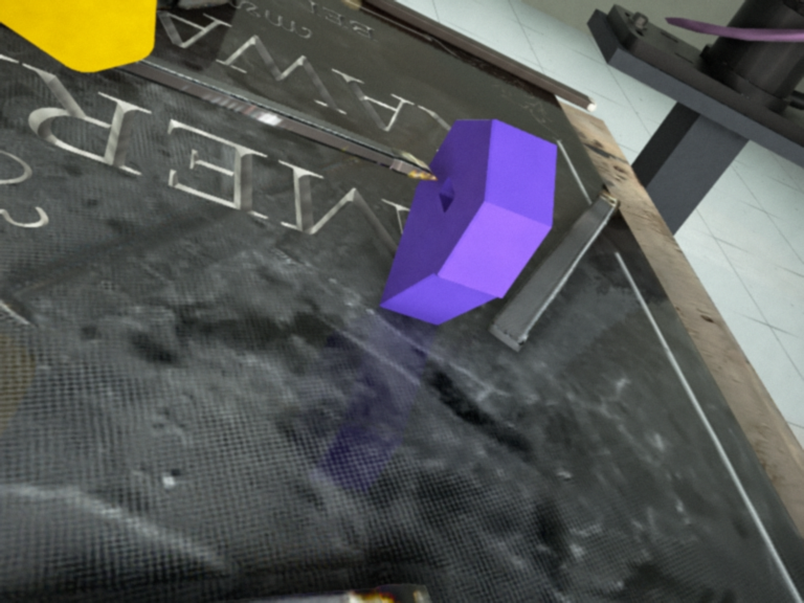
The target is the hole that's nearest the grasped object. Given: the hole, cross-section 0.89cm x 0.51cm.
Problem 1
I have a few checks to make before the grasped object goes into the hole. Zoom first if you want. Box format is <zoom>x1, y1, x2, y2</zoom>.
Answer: <zoom>290, 50, 470, 230</zoom>
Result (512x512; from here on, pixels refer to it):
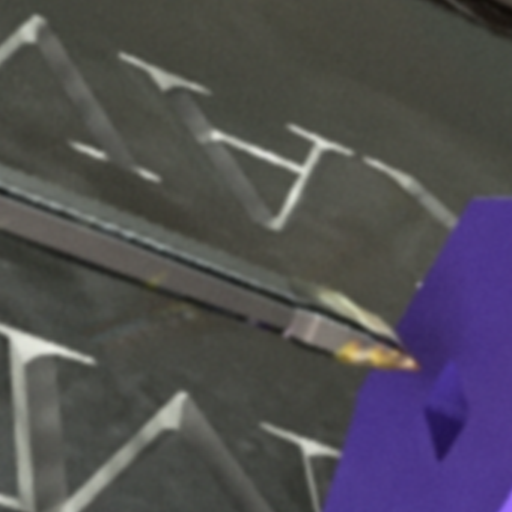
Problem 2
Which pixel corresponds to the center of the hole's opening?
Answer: (446,409)
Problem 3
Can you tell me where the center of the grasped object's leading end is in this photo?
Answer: (409,353)
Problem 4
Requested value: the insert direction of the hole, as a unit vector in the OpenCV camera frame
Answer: [0.88, 0.29, 0.37]
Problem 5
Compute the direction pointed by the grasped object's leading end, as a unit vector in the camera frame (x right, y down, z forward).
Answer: [0.88, 0.27, 0.38]
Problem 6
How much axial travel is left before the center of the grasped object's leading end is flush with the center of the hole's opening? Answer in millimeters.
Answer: 4.6 mm
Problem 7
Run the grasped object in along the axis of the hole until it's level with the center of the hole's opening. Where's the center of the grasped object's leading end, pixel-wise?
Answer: (460,373)
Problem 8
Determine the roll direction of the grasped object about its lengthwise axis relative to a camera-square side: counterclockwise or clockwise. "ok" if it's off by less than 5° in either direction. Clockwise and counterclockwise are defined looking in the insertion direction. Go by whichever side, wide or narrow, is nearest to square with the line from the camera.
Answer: clockwise
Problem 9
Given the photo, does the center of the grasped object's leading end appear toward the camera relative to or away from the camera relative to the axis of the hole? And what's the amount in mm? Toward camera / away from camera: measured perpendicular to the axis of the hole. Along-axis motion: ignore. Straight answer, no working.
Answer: toward, 0.1 mm
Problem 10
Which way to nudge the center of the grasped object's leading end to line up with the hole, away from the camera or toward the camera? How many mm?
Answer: away, 0.1 mm
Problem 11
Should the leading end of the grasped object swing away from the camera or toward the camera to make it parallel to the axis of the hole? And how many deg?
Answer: toward, 1°
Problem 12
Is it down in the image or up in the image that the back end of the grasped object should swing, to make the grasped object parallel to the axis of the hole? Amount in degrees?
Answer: up, 1°
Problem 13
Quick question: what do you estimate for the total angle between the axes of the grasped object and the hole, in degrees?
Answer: 1°
